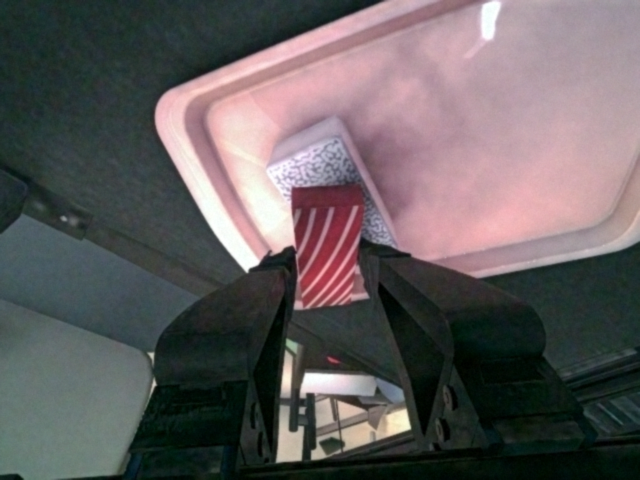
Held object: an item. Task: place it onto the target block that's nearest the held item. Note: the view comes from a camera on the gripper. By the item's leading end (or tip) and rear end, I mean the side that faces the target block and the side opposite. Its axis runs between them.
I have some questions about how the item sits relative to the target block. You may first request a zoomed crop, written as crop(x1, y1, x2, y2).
crop(180, 90, 470, 380)
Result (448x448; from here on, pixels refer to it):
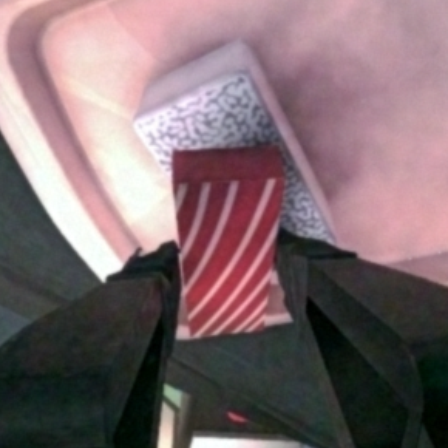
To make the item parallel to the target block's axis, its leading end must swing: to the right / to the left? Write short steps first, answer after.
Leading end at (224,240)
10 mm back along its center line: (227,270)
If it were straight, that would be at (223,265)
The difference has a component of 3.4 px to the right
At about 3.63 px/mm, that's 3.4 / 3.63 = 0.9 mm
Its rear end leans asin(0.9 / 10) = 5° that way, so its leading end points to the left
Answer: right
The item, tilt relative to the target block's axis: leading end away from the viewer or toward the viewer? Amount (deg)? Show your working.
If it were straight, the item would be seen about 42° from end-on
It's seen about 55° from end-on
Its rear end leans 55 - 42 = 13° away from the viewer, so its leading end points toward the viewer
Answer: 13 deg toward
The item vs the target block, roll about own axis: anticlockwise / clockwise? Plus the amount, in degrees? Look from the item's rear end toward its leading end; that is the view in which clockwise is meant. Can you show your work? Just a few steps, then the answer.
Across its leading end, its midline runs from (182,243) to (266,238)
Matched to the target block, that would run from (188,253) to (263,227)
So it's rolled about 27° clockwise
Answer: 27 deg clockwise
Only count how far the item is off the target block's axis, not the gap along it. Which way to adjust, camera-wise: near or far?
Near.
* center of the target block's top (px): (242,194)
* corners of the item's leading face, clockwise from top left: (171,146), (278,141), (259,301), (189,305)
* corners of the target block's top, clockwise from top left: (125,125), (246,67), (340,252), (240,285)
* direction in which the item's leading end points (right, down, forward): [-0.06, -0.81, 0.59]
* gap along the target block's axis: 15.1 mm
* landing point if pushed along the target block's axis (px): (225,208)
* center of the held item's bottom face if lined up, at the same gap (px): (242,227)
